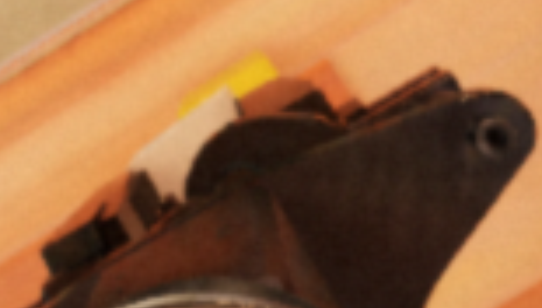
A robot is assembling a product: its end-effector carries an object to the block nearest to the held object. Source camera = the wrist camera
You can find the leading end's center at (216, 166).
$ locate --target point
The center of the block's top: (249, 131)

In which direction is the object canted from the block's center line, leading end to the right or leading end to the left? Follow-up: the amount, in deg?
Can't tell exactly from this view: probably between 14° left and 22° right. I'd look again from closer, or from another side.
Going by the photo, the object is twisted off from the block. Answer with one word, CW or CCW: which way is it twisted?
CCW
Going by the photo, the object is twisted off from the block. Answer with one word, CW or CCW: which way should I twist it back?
CW
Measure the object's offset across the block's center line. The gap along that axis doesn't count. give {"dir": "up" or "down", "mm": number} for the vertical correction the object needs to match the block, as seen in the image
{"dir": "up", "mm": 5.0}
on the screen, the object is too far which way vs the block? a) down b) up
a
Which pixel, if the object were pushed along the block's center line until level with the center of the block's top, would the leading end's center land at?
(216, 149)
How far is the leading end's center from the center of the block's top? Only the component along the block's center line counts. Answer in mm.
Can't tell exactly from nearly end-on: about 8 to 28 mm. A look from the side would help.
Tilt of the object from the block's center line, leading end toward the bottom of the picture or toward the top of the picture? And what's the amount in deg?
Hard to tell from this view: somewhere between 12° up and 25° down. A closer look or another angle would help.
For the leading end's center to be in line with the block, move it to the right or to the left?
right
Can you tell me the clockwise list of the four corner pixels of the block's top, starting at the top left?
(174, 113), (266, 55), (326, 149), (233, 207)
